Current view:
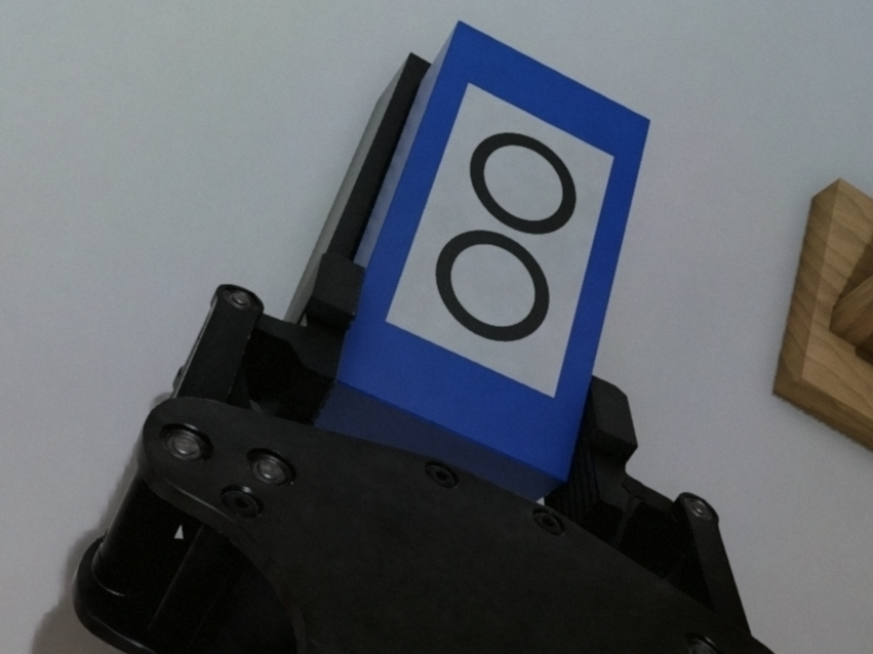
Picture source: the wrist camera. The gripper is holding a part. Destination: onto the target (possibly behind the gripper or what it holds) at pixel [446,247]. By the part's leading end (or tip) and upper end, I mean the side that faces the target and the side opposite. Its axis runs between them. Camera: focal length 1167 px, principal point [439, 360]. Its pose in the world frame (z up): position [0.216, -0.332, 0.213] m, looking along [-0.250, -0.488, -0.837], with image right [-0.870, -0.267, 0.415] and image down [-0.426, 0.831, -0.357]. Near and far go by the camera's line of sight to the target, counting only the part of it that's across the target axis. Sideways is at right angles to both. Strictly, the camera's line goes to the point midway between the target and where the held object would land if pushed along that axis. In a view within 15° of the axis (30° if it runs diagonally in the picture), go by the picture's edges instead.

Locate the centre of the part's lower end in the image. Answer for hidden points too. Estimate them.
[465, 282]
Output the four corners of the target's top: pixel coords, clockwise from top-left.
[408, 47], [581, 144], [489, 473], [277, 374]
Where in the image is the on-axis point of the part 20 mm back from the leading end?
[509, 232]
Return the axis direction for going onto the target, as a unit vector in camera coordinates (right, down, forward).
[-0.42, 0.36, 0.84]
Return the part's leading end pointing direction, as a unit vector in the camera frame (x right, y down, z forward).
[-0.37, 0.40, 0.84]
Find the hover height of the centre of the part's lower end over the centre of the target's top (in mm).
7.3 mm
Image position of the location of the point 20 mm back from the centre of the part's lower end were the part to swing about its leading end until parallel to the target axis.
[513, 236]
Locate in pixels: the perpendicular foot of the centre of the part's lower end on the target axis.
[461, 230]
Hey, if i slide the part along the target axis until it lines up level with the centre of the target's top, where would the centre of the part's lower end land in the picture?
[449, 297]
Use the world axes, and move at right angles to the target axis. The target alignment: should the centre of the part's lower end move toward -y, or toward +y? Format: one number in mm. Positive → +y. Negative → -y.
-10.5
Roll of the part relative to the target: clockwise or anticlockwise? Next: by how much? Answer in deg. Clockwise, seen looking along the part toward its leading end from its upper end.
0°
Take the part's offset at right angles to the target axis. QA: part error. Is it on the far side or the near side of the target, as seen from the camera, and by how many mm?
Near side, 8.2 mm
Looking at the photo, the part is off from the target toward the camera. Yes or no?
Yes
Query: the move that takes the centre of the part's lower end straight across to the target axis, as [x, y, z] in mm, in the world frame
[4.1, -10.5, 0.0]
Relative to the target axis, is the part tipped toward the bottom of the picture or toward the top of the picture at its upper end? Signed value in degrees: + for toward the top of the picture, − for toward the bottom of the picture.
3
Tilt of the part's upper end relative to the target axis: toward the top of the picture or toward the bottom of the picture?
up
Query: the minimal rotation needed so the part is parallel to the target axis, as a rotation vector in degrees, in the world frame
[-1, -3, 0]
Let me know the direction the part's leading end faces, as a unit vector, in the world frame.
[-0.05, 0.02, -1.00]
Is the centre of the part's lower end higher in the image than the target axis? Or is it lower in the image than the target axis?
lower
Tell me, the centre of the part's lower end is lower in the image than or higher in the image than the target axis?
lower
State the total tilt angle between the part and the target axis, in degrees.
3°
